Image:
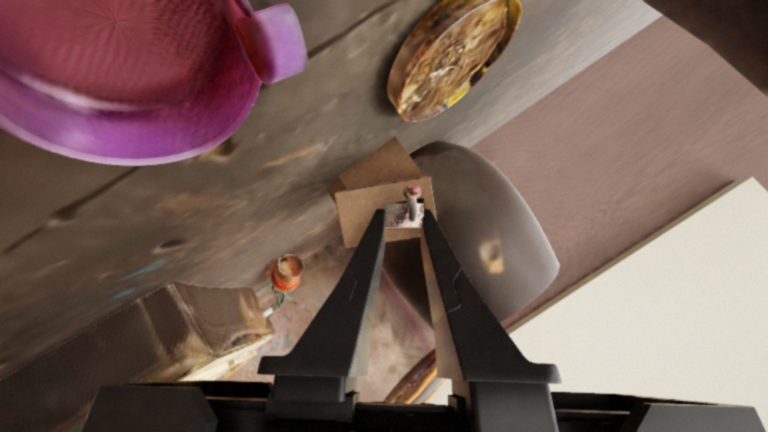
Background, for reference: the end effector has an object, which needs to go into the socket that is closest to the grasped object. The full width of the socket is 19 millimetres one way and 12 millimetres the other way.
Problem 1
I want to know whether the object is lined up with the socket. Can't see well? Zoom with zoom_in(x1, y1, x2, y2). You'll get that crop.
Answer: zoom_in(340, 150, 470, 280)
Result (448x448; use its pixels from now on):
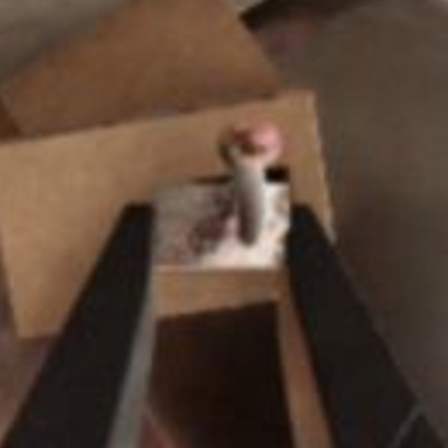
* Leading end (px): (217, 230)
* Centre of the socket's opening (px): (236, 210)
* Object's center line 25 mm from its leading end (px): (229, 213)
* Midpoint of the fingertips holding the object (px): (227, 212)
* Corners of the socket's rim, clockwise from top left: (174, 184), (288, 164), (299, 236), (186, 254)
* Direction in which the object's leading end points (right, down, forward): [0.01, 0.08, 1.00]
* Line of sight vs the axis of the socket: 7°

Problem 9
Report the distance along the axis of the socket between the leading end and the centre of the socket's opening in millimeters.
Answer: Unclear when looking along the axis: about 11 to 28 mm. A look from the side would settle it.
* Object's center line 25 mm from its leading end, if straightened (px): (218, 261)
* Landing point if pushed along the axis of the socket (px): (217, 208)

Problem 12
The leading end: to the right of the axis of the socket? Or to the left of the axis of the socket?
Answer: Left

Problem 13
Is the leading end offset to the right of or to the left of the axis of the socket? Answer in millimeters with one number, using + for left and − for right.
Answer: 3.2

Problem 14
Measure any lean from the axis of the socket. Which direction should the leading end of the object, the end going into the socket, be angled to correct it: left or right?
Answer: right

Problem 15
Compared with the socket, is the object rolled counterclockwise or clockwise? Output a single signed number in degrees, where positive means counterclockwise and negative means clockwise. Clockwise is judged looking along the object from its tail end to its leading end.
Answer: -10

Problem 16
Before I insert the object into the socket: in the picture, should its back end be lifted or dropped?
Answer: Dropped
